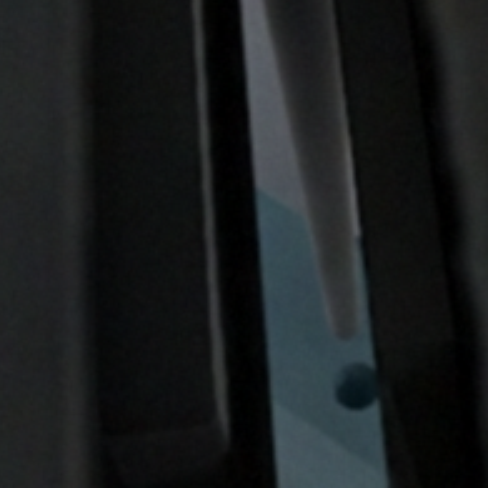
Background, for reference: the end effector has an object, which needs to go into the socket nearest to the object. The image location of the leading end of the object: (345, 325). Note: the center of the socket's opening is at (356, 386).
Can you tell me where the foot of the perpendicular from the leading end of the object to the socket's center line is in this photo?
(348, 324)
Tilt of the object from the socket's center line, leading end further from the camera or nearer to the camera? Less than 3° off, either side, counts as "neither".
Further
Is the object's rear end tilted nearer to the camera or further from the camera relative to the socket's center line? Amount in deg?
13° nearer
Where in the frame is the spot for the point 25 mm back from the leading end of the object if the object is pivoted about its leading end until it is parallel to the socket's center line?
(333, 234)
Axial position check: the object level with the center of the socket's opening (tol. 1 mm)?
No
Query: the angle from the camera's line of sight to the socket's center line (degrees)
25
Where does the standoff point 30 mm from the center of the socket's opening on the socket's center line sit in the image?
(344, 286)
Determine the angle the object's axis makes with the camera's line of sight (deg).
13
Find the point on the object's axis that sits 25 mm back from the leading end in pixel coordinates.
(338, 278)
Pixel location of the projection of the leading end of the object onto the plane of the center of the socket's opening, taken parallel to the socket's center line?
(353, 387)
